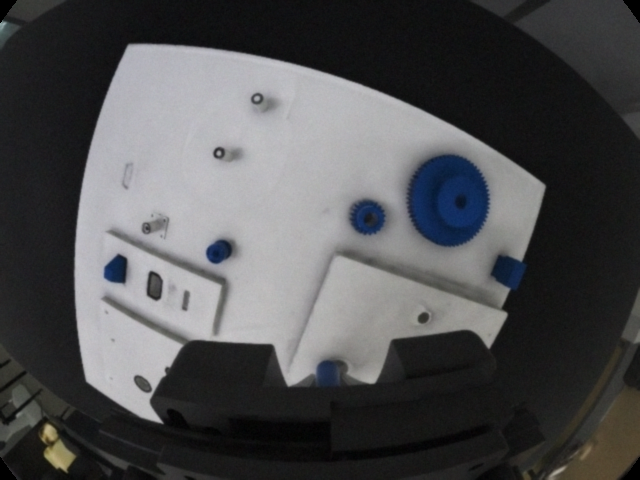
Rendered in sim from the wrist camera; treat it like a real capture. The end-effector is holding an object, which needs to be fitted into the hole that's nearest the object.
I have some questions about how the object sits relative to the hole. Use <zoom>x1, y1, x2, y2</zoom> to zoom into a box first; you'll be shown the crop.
<zoom>280, 330, 380, 430</zoom>
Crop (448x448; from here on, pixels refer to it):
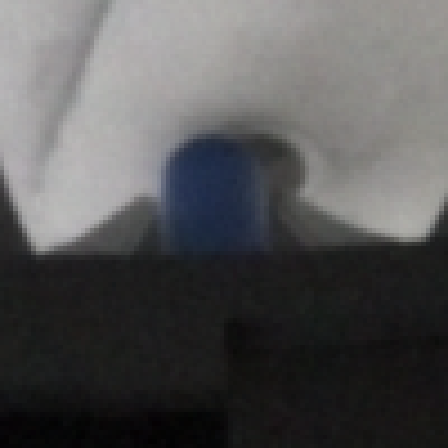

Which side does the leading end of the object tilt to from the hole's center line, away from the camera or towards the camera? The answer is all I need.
away

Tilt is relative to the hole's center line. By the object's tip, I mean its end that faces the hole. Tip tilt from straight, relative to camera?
14° away from the camera.
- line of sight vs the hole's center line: 38 degrees
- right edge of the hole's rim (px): (306, 172)
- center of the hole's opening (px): (253, 175)
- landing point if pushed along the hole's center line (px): (212, 164)
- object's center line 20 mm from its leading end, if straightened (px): (213, 259)

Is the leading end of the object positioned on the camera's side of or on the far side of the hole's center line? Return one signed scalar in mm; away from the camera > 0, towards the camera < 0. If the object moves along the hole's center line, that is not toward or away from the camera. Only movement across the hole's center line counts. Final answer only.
-3.0
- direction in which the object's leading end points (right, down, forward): [0.01, 0.06, 1.00]
